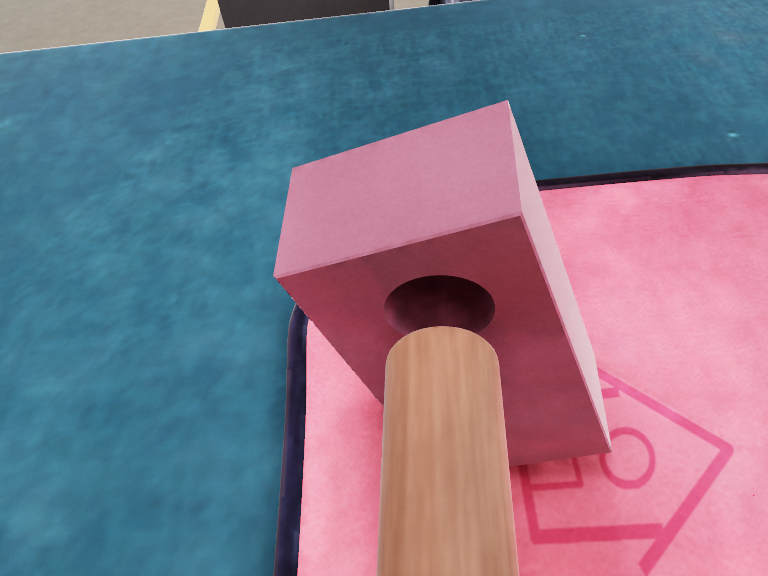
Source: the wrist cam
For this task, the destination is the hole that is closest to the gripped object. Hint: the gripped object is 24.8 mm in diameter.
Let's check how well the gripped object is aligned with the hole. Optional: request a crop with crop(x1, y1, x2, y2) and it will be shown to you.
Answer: crop(260, 186, 650, 576)
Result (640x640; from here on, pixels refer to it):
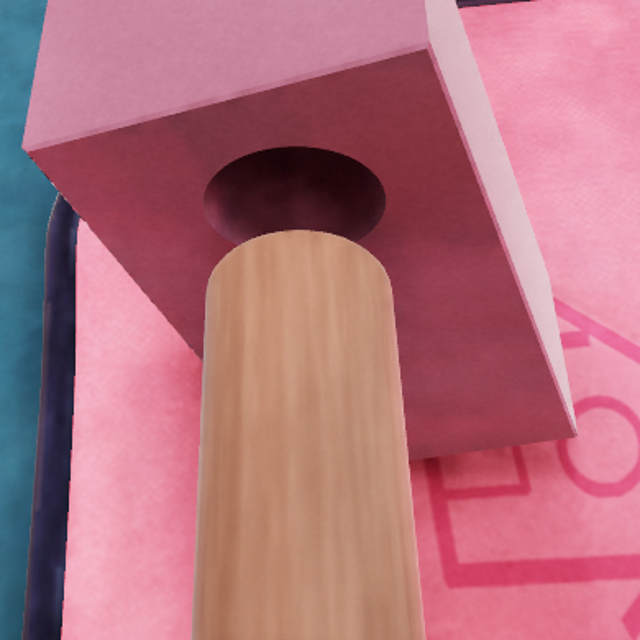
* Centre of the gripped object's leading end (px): [298, 280]
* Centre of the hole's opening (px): [293, 205]
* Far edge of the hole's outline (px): [295, 256]
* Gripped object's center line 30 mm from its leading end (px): [303, 482]
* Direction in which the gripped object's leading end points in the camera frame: [0.04, -0.72, 0.69]
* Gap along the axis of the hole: 12.4 mm
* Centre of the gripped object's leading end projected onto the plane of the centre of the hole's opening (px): [296, 207]
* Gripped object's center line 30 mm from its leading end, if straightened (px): [302, 491]
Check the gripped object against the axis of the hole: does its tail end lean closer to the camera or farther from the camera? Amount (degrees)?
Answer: Closer, 5 degrees
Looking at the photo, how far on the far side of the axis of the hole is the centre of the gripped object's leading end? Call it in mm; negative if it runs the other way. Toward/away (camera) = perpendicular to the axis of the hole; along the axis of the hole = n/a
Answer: +0.5
